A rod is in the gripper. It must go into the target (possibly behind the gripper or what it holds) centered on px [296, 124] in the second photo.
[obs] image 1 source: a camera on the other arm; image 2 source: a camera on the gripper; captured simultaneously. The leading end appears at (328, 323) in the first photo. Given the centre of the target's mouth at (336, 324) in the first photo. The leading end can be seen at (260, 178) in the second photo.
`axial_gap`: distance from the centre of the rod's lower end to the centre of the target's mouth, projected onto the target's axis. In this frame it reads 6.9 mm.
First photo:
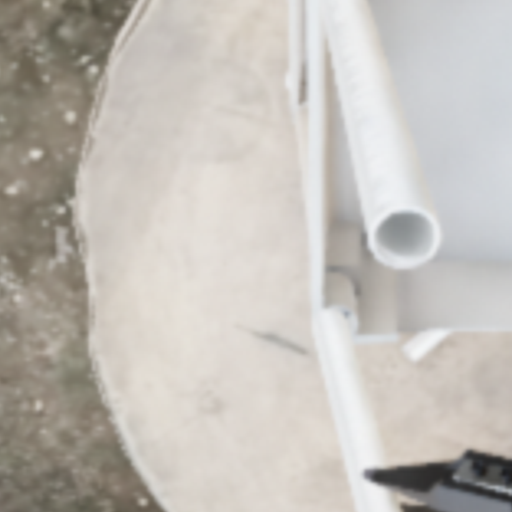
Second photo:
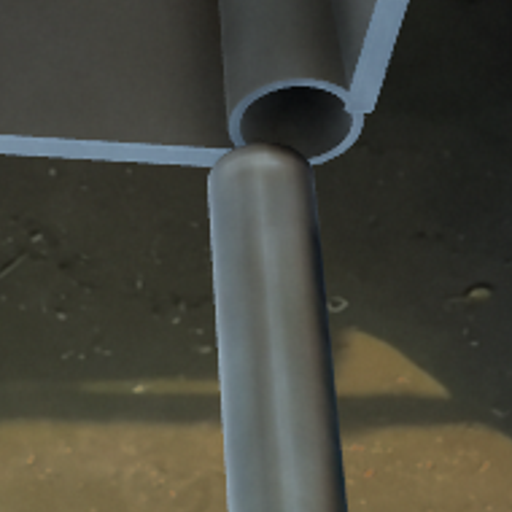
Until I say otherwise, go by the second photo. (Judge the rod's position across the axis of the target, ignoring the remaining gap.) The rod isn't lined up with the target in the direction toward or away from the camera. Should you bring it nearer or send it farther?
Nearer
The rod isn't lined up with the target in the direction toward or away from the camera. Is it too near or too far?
Too far
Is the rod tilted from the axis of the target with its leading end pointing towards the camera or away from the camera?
away
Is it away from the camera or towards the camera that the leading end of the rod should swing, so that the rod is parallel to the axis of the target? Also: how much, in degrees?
4 degrees towards
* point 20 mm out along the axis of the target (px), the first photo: (339, 349)
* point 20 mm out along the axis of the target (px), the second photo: (306, 243)
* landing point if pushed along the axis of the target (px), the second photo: (257, 139)
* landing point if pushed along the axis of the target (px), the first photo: (327, 315)
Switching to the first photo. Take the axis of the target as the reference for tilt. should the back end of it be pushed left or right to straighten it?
left
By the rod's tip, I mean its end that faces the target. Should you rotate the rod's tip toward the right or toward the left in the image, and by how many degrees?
Toward the right, 4°
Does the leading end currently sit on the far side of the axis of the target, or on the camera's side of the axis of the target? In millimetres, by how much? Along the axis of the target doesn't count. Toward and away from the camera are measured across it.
5 mm to the camera's side
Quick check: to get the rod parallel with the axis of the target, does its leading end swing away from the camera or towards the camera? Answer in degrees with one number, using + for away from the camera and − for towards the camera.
0
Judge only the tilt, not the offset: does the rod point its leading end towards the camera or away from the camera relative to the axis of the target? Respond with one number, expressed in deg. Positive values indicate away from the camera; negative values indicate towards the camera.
0
